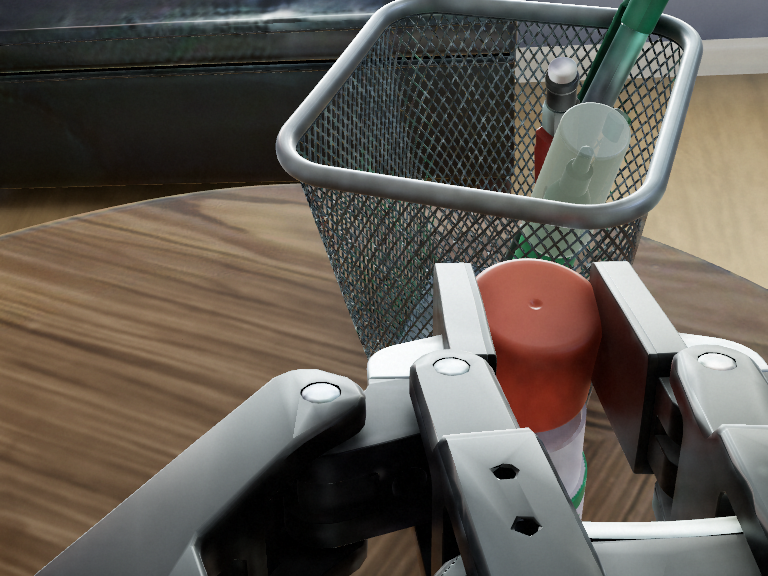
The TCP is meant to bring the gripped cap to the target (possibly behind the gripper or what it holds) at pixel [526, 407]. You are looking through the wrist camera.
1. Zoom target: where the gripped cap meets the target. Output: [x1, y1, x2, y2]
[430, 260, 670, 500]
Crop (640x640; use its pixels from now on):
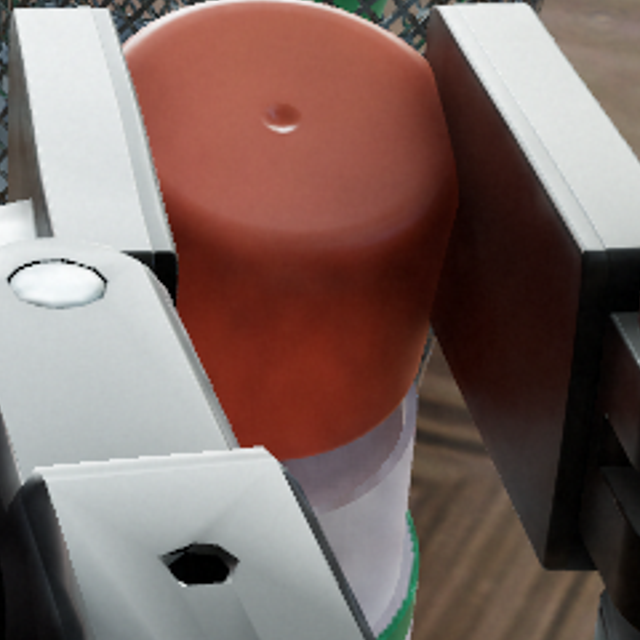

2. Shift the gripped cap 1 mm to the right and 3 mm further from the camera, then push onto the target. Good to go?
Not yet. That move goes the wrong way. Tilt the gripped cap's rear end 6° to the left, pivoting on its bottom. Move the gripped cap 1 mm to the right and 3 mm nearer to the camera. Then slide it straight on.
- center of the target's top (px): (258, 393)
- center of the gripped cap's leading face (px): (243, 317)
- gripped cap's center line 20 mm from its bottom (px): (278, 132)
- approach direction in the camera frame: [0.08, 0.72, 0.69]
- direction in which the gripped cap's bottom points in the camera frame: [-0.01, 0.70, 0.71]
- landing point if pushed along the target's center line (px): (242, 362)
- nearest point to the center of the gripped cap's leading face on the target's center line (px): (260, 349)
